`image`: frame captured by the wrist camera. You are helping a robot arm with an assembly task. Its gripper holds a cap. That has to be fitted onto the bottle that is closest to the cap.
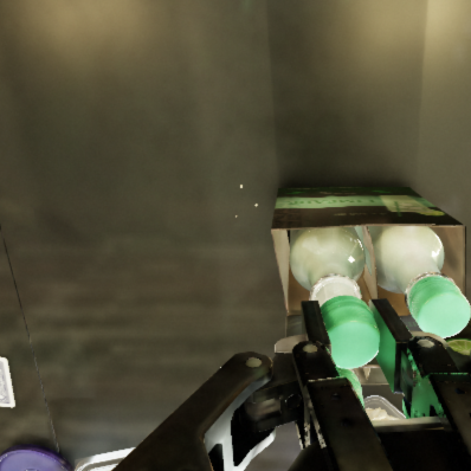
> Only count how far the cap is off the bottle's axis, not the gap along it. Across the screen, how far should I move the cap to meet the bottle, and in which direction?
1.5 mm to the left
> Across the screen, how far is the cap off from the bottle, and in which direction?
1.5 mm to the right
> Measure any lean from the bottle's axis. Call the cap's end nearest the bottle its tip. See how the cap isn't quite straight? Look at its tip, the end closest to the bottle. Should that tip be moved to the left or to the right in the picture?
Right
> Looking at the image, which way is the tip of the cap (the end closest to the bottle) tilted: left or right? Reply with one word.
left
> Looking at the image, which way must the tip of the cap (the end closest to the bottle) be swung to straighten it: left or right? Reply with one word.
right
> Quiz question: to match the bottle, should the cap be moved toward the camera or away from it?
Away from it
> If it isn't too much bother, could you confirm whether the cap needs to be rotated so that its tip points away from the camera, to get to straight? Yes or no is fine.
Yes
